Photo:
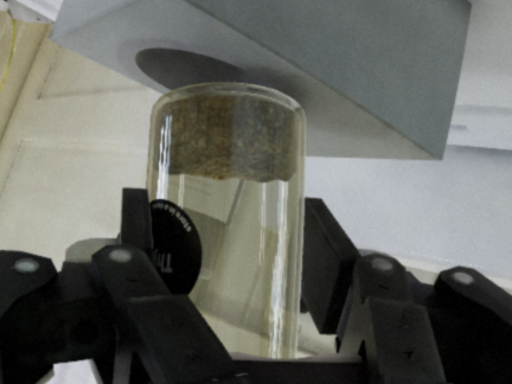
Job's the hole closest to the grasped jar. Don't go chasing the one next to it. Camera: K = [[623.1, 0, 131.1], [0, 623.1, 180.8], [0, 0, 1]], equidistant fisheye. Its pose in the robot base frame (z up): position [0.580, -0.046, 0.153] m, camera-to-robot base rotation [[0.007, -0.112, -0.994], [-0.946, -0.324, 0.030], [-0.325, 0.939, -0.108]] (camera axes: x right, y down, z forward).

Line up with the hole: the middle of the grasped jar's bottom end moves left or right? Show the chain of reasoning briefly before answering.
Leading end at (228, 102), hole at (209, 83)
Gap along the axis ≈ 6.5 mm
Pushed straight in, it lands at (235, 81)
Its miss has a component of 24.4 px right
Scale that way ≈ 3.44 px/mm
Offset = 24.4 / 3.44 = 7.1 mm
=> left

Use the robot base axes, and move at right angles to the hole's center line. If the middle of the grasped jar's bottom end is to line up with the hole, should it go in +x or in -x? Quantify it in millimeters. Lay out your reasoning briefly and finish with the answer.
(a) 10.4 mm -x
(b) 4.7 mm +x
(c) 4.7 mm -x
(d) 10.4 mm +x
Move right ≈ -7.1 mm, along [0.06, -1.00, 0.00]
Move away from the camera ≈ 10.0 mm, along [-1.00, -0.06, 0.00]
x: -7.1 × 0.06 + 10.0 × -1.0 = -10.4 mm
=> a

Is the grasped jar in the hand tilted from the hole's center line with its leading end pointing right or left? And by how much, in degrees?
15 deg left

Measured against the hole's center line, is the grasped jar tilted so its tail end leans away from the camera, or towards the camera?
towards

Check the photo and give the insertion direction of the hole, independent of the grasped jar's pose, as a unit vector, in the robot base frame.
[0.00, 0.00, -1.00]

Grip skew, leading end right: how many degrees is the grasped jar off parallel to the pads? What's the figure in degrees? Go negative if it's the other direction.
+1

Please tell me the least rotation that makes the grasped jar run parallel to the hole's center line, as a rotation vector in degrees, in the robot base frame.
[-15, -3, 0]

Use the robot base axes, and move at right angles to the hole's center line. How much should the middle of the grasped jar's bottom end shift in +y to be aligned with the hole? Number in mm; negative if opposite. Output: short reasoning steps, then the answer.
Move right ≈ -7.1 mm, along [0.06, -1.00, 0.00]
Move away from the camera ≈ 10.0 mm, along [-1.00, -0.06, 0.00]
y: -7.1 × -1.0 + 10.0 × -0.06 = 6.5 mm
=> +6.5

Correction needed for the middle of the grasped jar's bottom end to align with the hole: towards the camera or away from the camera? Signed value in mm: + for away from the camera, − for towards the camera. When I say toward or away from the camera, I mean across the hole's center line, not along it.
+10.0

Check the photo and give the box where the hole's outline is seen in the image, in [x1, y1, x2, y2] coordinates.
[135, 48, 284, 114]

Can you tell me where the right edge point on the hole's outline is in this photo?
(283, 108)

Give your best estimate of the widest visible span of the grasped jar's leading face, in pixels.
142

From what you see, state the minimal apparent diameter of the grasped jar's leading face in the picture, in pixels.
42

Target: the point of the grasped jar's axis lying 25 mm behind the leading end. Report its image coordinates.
(225, 190)

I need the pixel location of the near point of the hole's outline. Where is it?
(215, 58)

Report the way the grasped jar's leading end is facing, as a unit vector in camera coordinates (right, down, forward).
[0.07, -0.98, 0.16]
